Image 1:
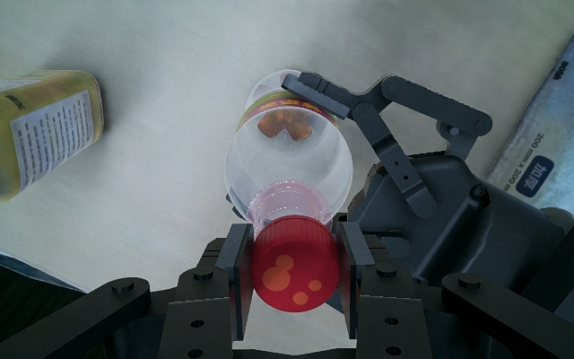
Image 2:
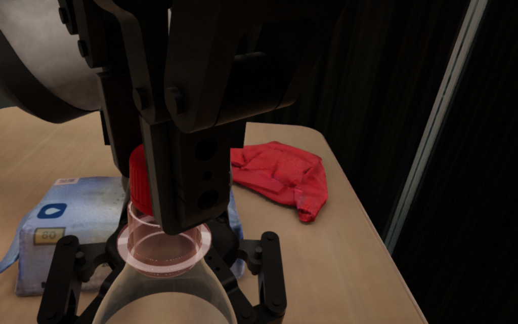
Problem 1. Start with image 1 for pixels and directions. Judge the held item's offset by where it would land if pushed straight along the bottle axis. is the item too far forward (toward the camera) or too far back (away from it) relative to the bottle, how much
too far back, 4.4 mm
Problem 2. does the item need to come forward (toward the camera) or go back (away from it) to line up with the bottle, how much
forward, 4.4 mm
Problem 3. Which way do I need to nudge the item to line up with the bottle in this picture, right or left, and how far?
Left, 1.7 mm
